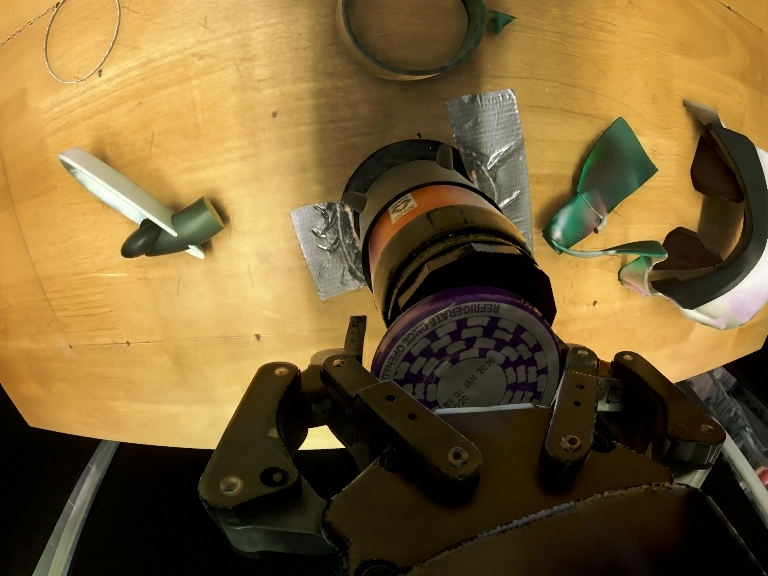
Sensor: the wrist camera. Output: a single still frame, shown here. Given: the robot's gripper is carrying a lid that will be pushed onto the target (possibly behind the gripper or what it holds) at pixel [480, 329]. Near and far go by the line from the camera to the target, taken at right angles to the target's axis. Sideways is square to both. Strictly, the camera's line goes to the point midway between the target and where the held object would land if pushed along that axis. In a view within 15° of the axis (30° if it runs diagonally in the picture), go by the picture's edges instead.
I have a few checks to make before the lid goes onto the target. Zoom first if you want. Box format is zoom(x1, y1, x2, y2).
zoom(270, 160, 600, 490)
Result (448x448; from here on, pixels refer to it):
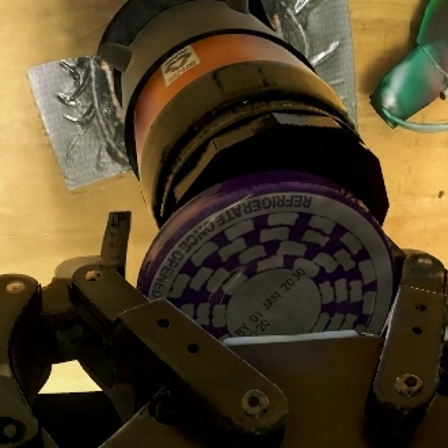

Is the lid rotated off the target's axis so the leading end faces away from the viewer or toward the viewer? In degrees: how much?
away, 11°

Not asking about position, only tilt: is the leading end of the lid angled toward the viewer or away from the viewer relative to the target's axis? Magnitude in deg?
away, 11°

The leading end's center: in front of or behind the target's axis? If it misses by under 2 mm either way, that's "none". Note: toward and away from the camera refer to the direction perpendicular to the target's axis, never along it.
behind

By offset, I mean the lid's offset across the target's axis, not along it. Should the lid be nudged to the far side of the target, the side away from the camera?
No

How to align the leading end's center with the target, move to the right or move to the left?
right
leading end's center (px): (267, 295)
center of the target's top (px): (286, 230)
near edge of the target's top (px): (246, 136)
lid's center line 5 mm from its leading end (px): (271, 305)
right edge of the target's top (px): (386, 182)
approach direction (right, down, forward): [-0.07, -0.47, 0.88]
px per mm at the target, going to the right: 3.9
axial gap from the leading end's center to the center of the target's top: 9.0 mm
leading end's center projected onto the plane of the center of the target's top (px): (258, 273)
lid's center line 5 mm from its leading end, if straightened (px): (272, 308)
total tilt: 11°
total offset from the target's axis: 14.7 mm
